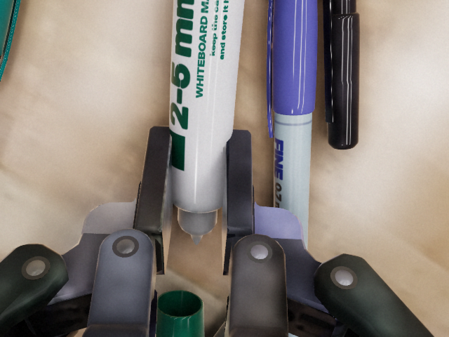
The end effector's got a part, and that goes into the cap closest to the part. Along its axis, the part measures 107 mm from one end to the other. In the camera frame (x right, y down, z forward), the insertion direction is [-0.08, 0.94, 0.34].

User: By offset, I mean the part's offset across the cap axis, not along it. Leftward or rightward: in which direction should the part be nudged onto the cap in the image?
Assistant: Leftward
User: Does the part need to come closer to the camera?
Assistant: Yes.
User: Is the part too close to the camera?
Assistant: No.
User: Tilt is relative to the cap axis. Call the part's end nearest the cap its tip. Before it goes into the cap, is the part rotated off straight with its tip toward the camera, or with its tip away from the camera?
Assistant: It's rotated with its tip away from the camera.
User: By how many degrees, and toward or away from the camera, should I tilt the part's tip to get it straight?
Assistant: 5 degrees, toward the camera.
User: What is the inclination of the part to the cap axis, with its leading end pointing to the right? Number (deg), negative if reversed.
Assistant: 1
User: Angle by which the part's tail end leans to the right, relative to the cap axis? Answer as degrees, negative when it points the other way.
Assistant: -1
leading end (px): [196, 243]
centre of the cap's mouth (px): [179, 303]
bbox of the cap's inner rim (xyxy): [157, 291, 201, 316]
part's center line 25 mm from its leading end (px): [200, 171]
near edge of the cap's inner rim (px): [178, 317]
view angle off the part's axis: 57°
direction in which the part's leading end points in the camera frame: [-0.07, 0.90, 0.42]
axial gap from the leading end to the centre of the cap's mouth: 20.1 mm
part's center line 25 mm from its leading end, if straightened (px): [201, 168]
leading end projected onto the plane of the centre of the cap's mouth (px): [192, 298]
